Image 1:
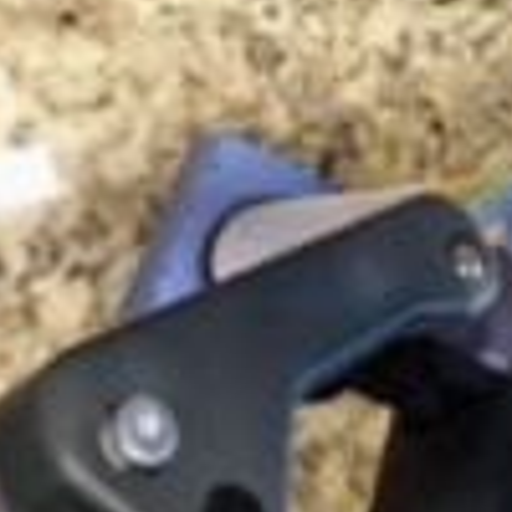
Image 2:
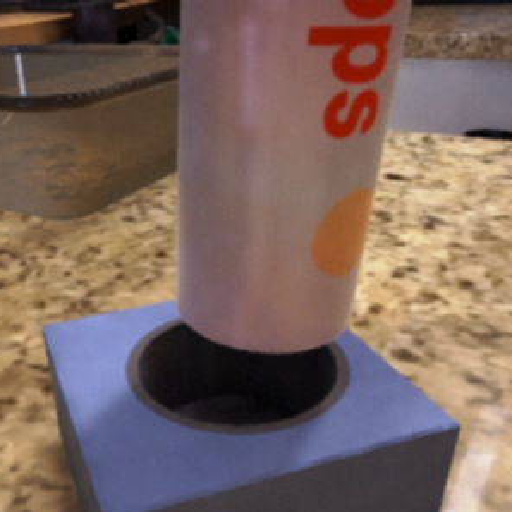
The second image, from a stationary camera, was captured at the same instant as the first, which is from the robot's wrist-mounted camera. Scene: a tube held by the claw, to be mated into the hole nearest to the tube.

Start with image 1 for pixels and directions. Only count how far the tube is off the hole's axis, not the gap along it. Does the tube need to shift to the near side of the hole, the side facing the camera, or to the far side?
far

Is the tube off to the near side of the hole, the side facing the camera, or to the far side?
near

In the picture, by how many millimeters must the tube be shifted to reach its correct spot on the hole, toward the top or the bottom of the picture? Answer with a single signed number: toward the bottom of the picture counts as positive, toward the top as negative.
+1.5 mm

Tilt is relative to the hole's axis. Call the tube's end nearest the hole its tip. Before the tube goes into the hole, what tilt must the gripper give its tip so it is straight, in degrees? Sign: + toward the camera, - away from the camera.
+3°

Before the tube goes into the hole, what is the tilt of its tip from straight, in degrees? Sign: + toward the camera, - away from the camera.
-3°

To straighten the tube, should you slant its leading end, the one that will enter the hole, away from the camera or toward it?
toward

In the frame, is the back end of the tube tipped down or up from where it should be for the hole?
up
